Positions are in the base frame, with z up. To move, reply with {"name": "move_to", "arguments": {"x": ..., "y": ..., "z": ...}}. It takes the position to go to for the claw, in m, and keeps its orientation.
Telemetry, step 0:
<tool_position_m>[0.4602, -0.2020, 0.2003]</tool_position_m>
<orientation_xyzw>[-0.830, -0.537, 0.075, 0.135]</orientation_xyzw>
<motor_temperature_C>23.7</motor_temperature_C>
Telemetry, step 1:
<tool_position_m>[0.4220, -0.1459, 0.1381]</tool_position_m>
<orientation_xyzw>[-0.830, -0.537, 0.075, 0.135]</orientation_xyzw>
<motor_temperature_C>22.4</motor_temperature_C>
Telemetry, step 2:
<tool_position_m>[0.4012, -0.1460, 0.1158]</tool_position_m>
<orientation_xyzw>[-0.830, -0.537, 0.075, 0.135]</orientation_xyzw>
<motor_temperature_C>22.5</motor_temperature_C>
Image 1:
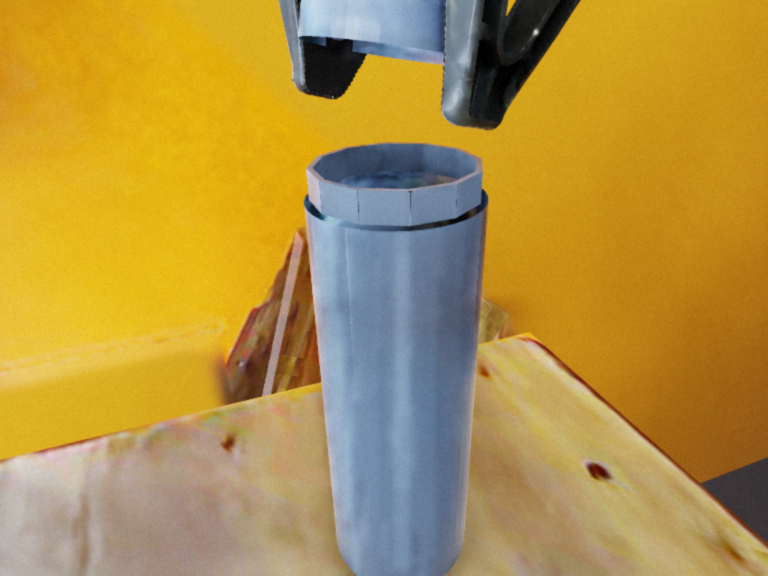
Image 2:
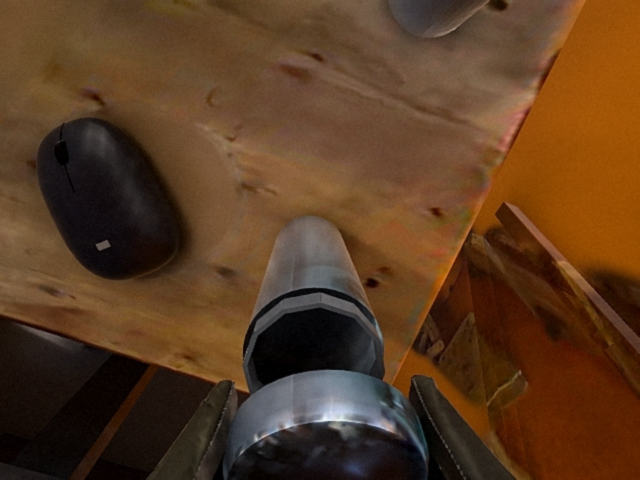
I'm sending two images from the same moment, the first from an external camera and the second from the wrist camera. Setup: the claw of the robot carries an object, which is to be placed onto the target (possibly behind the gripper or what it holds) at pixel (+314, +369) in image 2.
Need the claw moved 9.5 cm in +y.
{"name": "move_to", "arguments": {"x": 0.4012, "y": -0.0510, "z": 0.1158}}
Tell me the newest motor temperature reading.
22.5 C
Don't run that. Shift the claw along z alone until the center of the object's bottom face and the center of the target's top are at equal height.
{"name": "move_to", "arguments": {"x": 0.4012, "y": -0.1460, "z": 0.0920}}
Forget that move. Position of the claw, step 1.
[0.4220, -0.1459, 0.1381]
